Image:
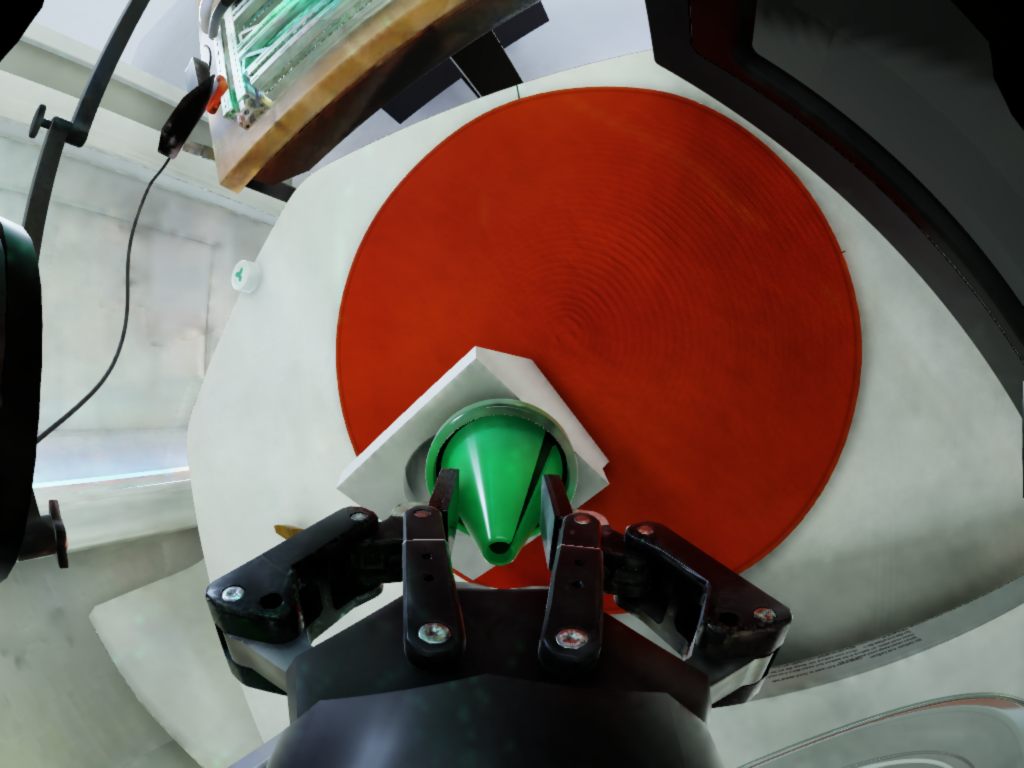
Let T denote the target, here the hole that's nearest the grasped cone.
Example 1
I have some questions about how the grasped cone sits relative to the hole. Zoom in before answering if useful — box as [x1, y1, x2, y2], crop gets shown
[290, 320, 700, 730]
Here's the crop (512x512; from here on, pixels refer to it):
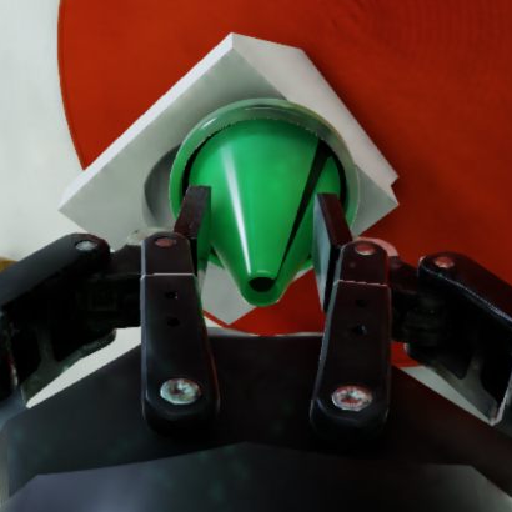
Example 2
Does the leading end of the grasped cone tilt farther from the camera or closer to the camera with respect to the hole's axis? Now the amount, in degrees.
Farther, 12.2 degrees
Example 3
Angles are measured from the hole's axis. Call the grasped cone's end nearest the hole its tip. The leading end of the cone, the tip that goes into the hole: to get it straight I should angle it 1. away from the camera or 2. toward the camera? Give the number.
2
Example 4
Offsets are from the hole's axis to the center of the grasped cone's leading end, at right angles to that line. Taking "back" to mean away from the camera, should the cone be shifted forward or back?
back
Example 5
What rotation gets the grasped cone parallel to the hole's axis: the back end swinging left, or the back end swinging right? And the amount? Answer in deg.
Right, 4.6 degrees
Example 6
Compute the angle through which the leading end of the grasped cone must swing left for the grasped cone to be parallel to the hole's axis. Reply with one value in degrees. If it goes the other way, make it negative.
4.6
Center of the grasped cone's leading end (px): (264, 187)
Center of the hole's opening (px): (229, 207)
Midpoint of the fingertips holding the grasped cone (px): (263, 218)
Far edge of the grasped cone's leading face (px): (269, 265)
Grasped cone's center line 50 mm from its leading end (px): (262, 254)
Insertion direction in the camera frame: [-0.10, -0.42, 0.90]
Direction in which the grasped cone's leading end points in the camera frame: [-0.01, -0.23, 0.97]
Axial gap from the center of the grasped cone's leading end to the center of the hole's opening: 8.7 mm
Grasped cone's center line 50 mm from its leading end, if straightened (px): (277, 281)
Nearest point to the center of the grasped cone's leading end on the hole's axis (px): (229, 221)
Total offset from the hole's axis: 20.9 mm
